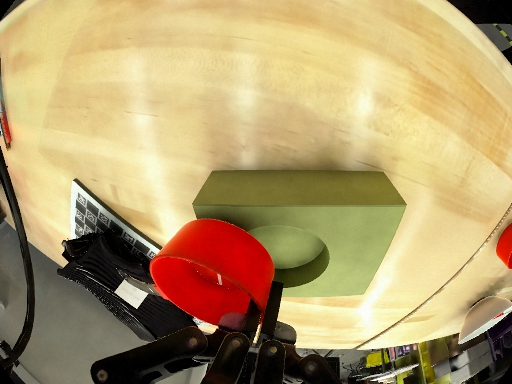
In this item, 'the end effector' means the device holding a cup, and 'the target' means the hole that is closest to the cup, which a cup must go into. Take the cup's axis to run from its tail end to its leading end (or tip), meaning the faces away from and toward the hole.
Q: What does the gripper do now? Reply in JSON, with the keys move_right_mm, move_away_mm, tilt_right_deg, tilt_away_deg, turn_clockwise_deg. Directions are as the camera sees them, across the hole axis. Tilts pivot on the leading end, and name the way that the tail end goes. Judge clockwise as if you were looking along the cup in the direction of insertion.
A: {"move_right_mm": 38.0, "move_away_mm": 5.2, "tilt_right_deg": 9, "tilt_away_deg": 2, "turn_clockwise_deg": 0}
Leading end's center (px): [224, 258]
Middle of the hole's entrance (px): [278, 262]
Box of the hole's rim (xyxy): [228, 225, 329, 288]
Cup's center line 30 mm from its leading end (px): [205, 293]
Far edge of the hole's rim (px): [270, 287]
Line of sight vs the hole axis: 52°
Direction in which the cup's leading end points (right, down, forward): [0.27, -0.49, 0.83]
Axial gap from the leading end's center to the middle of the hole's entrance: 9 mm
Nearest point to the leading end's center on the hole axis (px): [278, 272]
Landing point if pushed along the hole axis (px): [227, 249]
